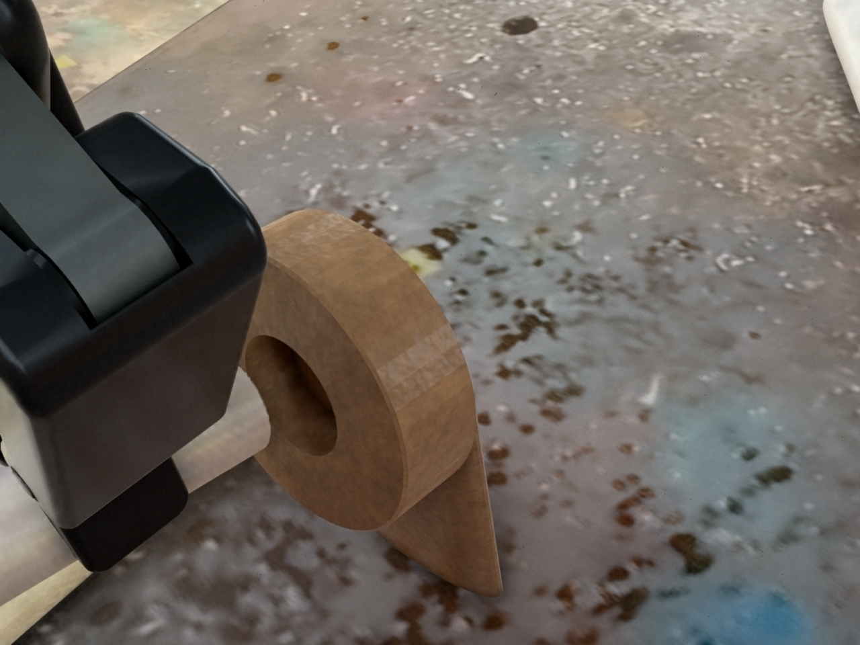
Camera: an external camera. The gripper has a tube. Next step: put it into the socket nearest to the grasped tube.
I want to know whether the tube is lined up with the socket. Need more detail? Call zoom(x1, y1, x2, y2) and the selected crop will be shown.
zoom(0, 120, 480, 600)
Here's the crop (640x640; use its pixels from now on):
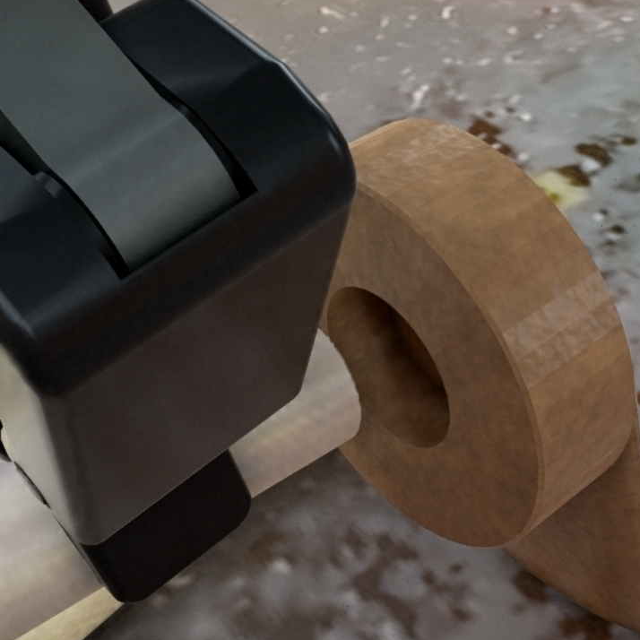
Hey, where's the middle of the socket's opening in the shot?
(386, 368)
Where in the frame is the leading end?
(318, 373)
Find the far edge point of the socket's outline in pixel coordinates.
(352, 389)
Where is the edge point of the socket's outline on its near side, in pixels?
(424, 345)
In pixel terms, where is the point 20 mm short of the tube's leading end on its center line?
(205, 436)
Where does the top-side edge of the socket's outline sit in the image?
(336, 290)
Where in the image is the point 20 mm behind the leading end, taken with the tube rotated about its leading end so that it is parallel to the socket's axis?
(208, 441)
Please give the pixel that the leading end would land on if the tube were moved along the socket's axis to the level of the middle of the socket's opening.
(339, 360)
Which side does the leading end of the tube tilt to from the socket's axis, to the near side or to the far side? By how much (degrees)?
0.7° to the near side
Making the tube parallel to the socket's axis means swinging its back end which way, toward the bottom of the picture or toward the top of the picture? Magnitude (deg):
2.7° down
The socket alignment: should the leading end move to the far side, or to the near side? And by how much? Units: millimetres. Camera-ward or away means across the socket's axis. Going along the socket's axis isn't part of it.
12 mm to the near side
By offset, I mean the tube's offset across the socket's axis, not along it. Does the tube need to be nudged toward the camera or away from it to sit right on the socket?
Toward it
